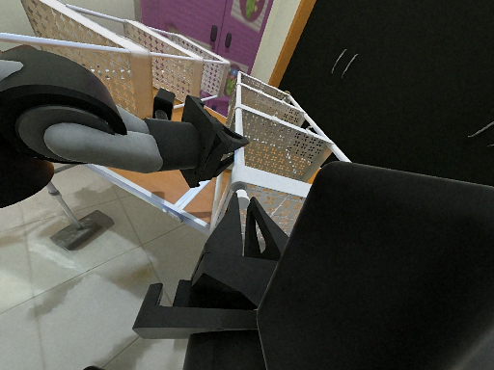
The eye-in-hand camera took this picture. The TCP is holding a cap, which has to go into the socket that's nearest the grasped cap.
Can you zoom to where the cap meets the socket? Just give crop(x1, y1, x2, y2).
crop(190, 140, 290, 240)
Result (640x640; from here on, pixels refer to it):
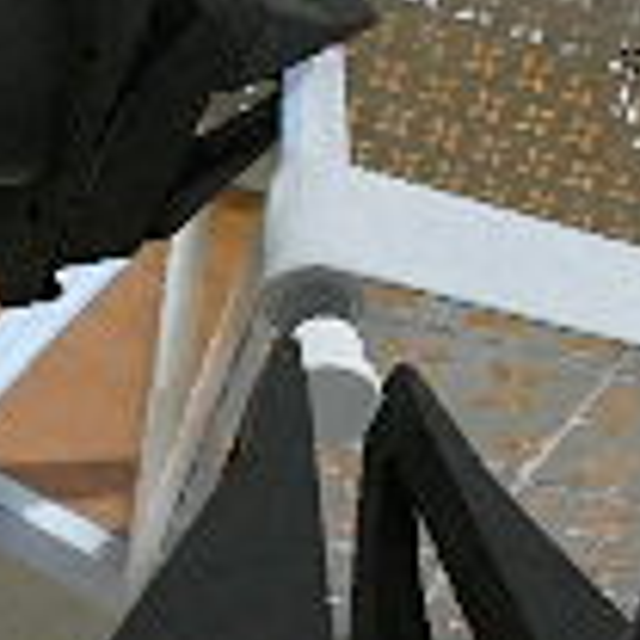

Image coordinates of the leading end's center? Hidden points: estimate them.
(323, 343)

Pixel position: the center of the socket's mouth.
(314, 307)

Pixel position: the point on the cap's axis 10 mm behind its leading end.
(325, 382)

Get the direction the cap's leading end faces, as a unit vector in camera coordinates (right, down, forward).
[-0.05, -0.60, 0.80]

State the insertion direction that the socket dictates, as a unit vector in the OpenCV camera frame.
[-0.04, -0.70, 0.72]

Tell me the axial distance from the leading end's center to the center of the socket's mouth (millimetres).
8.5

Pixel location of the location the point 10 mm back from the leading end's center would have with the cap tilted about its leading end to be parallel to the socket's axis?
(324, 387)

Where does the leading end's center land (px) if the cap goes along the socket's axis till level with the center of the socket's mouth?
(323, 309)
